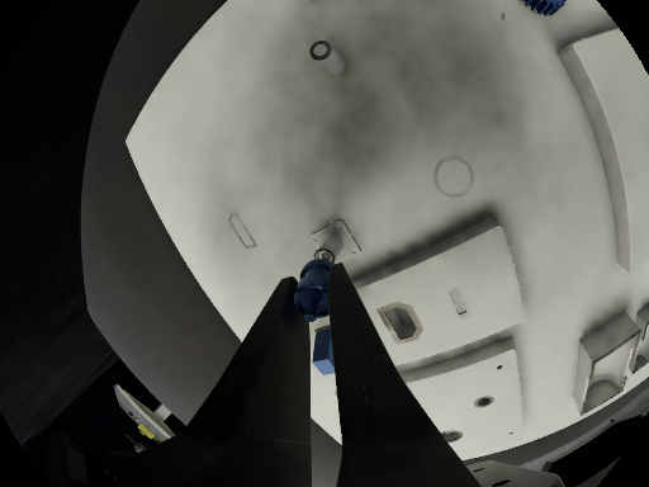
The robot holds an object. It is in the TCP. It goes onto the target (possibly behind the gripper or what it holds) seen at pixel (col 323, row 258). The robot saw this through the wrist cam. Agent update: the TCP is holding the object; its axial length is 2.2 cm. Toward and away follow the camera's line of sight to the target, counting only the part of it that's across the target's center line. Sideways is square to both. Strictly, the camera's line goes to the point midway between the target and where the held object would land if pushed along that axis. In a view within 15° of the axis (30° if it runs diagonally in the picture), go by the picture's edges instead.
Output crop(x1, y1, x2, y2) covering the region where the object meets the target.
crop(250, 210, 380, 340)
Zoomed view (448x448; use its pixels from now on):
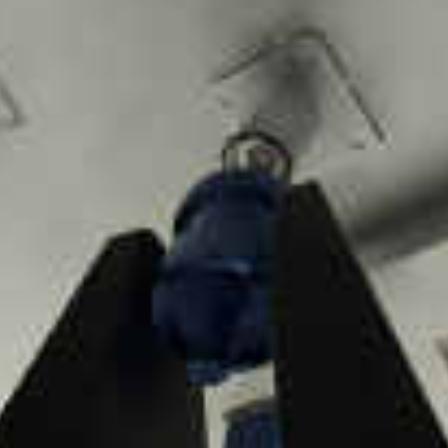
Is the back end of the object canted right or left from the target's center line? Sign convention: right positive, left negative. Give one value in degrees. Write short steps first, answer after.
Leading end at (247, 228)
20 mm back along its center line: (211, 354)
If it were straight, that would be at (170, 339)
The difference has a component of 41.6 px right
At about 12.03 px/mm, that's 41.6 / 12.03 = 3.5 mm
Its back end leans asin(3.5 / 20) = 10° that way, so its leading end points left
Answer: 10
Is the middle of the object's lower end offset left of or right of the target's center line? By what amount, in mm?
3.2 mm right
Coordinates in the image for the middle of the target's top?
(254, 167)
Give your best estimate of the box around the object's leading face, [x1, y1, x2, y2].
[177, 165, 317, 286]
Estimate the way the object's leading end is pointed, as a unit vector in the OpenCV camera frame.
[0.14, -0.41, 0.90]
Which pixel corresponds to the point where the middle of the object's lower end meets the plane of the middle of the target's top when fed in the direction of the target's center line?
(275, 187)
